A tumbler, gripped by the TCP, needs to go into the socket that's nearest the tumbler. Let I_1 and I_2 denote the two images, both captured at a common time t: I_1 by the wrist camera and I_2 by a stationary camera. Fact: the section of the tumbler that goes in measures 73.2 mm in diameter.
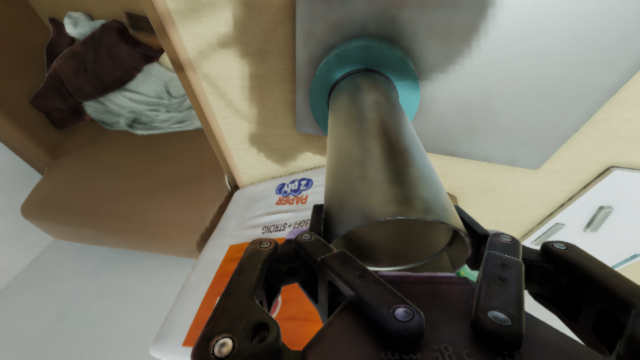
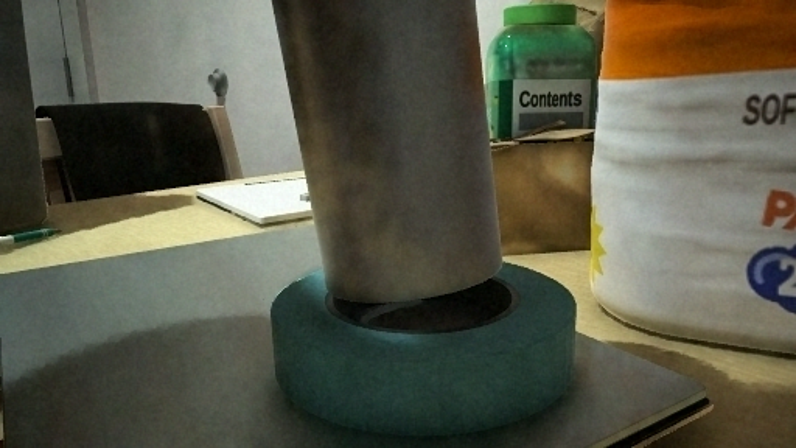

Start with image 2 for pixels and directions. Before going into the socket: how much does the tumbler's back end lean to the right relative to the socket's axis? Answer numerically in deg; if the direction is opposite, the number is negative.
-7
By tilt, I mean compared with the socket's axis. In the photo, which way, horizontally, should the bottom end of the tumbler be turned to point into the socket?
Left
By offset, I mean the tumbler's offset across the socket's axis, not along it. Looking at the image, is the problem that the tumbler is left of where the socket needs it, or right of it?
It's left of it.
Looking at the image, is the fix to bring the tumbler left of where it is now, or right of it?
The fix is to bring it right.
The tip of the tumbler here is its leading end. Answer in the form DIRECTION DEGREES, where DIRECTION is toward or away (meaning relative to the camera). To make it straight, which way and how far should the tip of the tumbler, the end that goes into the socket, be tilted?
away 4
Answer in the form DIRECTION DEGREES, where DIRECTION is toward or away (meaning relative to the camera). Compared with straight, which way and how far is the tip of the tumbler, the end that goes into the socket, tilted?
toward 4
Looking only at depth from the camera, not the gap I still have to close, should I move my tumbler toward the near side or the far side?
Toward the far side.
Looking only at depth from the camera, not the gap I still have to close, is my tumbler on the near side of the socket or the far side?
It's on the near side.
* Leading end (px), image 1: (361, 104)
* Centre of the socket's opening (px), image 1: (362, 104)
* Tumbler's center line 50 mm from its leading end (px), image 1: (366, 128)
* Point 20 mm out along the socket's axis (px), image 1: (361, 113)
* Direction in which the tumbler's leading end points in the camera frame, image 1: [0.03, -0.68, 0.73]
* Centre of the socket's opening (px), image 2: (421, 295)
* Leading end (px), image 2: (414, 276)
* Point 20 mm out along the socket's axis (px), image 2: (421, 249)
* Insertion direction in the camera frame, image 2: [0.03, 0.97, 0.23]
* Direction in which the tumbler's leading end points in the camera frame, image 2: [0.15, 0.98, 0.15]
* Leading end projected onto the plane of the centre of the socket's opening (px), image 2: (415, 297)
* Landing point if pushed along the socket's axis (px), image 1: (361, 100)
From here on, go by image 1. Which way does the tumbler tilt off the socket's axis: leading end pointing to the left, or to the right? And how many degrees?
Left, 8 deg
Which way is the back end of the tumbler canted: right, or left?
It's canted right.
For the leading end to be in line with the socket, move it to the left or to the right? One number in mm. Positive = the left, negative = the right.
-1
